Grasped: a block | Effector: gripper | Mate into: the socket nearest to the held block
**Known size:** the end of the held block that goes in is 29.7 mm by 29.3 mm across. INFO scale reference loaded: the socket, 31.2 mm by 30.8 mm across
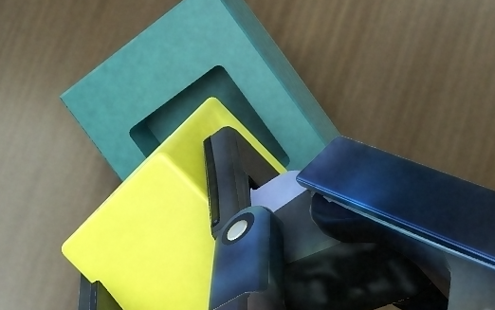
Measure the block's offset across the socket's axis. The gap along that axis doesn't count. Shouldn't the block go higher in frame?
Yes
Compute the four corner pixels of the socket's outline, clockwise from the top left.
(126, 131), (220, 62), (292, 162), (196, 226)
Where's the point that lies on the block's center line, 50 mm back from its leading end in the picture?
(171, 242)
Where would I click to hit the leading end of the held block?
(213, 177)
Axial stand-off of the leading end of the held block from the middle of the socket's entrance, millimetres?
11.0 mm
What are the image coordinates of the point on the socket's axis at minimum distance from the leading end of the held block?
(200, 156)
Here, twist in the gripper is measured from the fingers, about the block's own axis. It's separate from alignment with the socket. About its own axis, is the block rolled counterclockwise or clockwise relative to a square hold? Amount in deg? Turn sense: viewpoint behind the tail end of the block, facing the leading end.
counterclockwise, 7°
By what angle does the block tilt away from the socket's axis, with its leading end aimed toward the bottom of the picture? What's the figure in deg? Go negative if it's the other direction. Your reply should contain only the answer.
-1
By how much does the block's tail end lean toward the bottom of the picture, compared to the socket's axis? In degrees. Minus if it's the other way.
1
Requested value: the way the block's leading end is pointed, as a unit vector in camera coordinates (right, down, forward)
[0.22, -0.27, 0.94]
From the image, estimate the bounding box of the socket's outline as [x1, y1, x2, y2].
[126, 62, 292, 226]
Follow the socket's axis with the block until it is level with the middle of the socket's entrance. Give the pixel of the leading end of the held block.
(220, 166)
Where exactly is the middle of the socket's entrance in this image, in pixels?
(208, 146)
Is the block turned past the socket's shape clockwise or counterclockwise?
counterclockwise
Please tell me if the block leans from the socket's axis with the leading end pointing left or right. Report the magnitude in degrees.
0°
